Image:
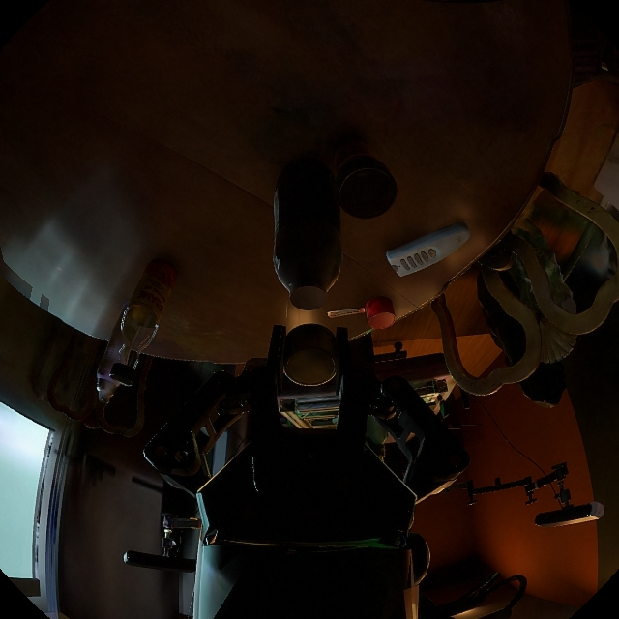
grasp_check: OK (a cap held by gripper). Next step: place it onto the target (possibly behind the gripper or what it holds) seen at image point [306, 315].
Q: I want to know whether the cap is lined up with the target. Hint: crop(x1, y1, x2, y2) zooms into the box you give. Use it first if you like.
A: crop(250, 270, 370, 390)
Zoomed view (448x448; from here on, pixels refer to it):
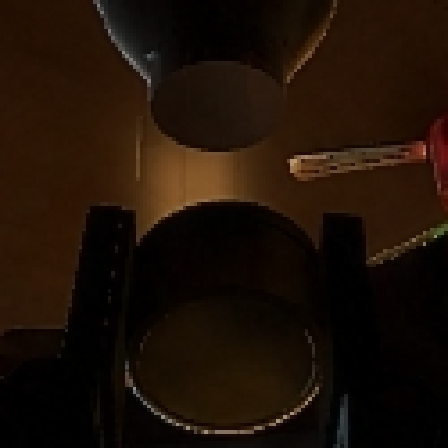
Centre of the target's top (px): (212, 171)
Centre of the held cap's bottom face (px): (225, 281)
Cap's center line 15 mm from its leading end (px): (226, 343)
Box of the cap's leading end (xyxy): [128, 200, 322, 353]
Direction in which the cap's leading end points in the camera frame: [-0.01, -0.54, 0.84]
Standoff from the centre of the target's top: 18 mm
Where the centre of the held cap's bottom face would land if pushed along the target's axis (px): (224, 197)
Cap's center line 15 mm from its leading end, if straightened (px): (226, 361)

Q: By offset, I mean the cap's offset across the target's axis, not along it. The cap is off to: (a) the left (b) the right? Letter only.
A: b

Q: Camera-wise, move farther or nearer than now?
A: Nearer

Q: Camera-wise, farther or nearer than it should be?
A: Farther

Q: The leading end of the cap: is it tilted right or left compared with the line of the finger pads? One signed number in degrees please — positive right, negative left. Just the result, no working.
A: -1

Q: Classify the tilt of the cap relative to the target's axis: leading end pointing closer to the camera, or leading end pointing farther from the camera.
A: Farther
